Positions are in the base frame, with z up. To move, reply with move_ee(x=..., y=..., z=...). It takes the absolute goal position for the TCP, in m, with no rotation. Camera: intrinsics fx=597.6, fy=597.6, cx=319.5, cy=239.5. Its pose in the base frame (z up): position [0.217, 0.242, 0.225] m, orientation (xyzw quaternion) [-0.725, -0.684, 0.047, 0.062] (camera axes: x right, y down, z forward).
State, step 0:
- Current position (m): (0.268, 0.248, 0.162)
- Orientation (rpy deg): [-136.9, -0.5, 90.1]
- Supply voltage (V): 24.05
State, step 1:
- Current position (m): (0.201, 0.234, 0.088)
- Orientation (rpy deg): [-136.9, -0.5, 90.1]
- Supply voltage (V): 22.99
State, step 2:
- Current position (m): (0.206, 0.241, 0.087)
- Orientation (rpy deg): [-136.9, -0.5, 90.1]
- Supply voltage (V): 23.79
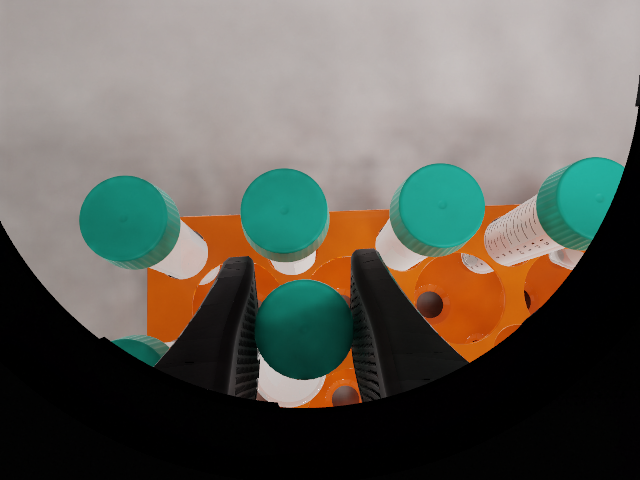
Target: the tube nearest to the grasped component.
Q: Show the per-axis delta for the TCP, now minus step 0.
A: (-0.062, -0.007, -0.075)
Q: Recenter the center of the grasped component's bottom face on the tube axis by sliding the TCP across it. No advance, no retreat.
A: move_ee(x=0.214, y=0.237, z=0.087)
